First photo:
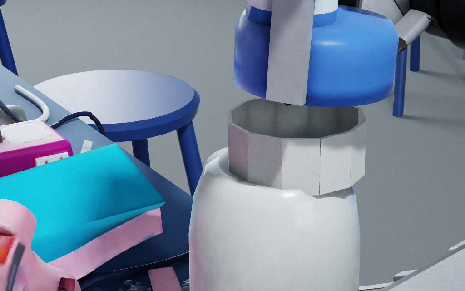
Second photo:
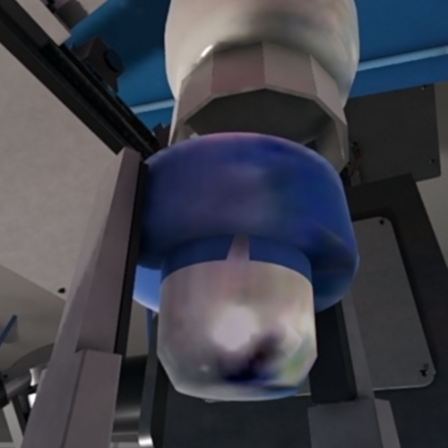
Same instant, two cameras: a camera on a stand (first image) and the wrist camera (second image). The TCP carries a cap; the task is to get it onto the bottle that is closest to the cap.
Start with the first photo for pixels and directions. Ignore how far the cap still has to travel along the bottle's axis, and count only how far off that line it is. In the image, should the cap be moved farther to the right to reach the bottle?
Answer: No
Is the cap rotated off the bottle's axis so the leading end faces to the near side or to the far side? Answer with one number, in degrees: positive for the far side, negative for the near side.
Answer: -2
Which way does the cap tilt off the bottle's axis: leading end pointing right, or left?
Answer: Left
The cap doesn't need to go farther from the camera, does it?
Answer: Yes, it does.
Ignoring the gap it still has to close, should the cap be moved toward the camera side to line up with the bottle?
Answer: No
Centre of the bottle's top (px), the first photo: (295, 115)
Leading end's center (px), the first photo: (312, 83)
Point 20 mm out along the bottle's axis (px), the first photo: (296, 65)
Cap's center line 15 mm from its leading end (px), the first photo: (315, 44)
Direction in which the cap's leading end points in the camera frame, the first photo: [-0.06, 0.94, 0.32]
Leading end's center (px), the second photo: (234, 205)
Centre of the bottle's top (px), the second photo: (257, 158)
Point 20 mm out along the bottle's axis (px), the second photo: (259, 212)
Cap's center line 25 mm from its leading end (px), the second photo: (235, 288)
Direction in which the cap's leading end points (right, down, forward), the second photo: [0.03, -0.80, 0.60]
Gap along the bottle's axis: 14.6 mm
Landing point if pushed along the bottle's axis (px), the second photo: (234, 167)
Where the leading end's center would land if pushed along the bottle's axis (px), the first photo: (312, 119)
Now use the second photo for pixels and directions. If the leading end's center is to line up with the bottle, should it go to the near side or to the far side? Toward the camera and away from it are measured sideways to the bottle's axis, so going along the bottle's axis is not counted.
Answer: Near side
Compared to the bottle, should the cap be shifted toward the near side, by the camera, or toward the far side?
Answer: Toward the near side, 3.7 mm.
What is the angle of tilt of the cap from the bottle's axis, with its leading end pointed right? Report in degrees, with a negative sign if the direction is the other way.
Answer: 0
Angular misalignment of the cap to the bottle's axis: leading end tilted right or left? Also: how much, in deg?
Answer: 0°
